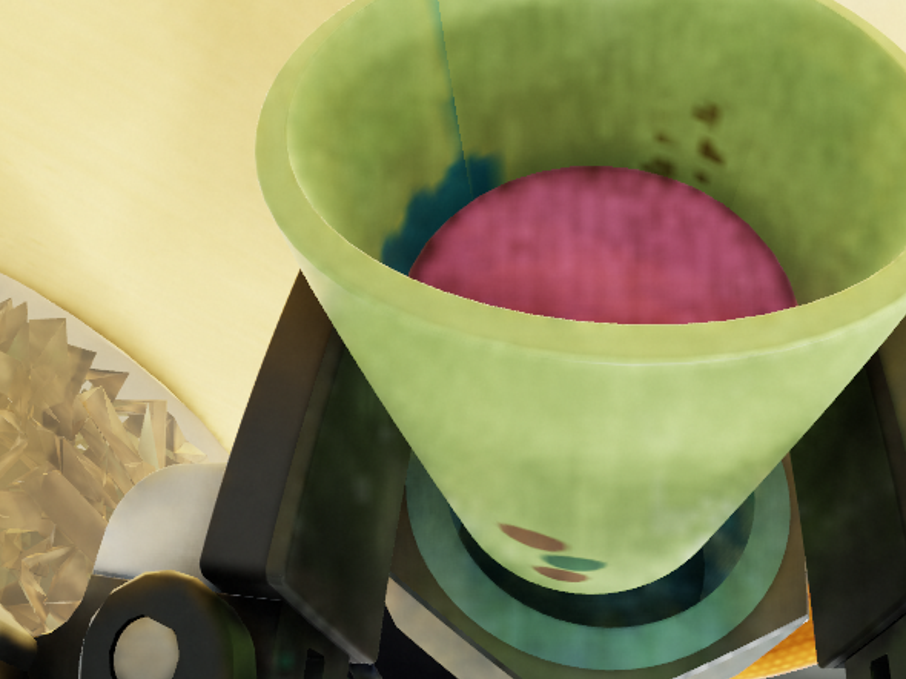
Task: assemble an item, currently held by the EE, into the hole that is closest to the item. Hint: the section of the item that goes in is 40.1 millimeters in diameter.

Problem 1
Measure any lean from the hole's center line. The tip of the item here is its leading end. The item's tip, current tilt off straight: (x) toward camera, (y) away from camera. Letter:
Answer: y
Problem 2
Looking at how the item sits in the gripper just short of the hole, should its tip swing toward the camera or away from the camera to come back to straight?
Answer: Its tip should swing 7.3° toward the camera.
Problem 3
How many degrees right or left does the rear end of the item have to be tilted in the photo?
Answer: 3.7° right.
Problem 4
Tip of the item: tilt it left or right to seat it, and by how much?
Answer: Left by 3.7°
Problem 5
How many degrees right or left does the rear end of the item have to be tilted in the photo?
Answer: 3.7° right.
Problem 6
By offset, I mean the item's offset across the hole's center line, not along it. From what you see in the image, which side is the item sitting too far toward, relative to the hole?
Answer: The left
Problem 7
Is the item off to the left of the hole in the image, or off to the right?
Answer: It's off to the left.
